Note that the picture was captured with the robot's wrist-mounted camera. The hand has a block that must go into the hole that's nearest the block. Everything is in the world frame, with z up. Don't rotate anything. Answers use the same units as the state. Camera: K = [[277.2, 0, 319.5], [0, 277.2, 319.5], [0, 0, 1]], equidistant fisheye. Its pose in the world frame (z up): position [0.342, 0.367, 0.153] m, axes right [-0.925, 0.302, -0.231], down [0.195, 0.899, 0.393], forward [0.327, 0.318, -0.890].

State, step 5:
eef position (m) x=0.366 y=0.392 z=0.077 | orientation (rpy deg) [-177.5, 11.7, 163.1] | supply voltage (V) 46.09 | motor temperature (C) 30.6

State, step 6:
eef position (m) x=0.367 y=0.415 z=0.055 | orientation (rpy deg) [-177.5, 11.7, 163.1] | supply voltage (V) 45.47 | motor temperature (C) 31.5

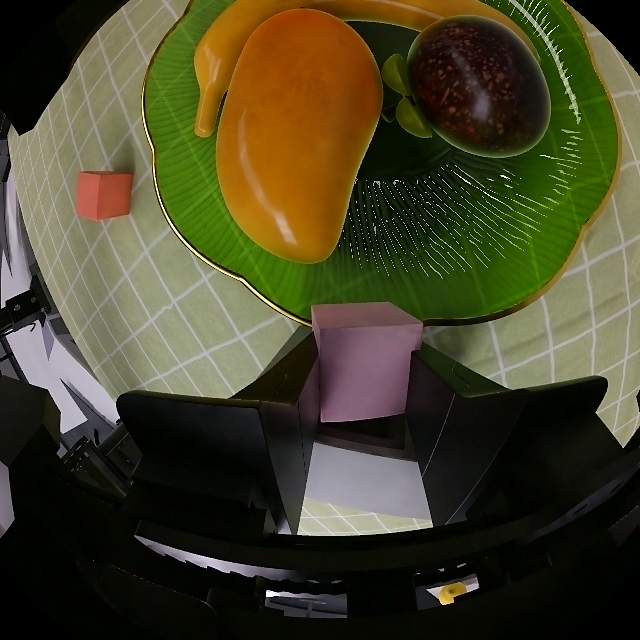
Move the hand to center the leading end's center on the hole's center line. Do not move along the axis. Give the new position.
x=0.367 y=0.415 z=0.052
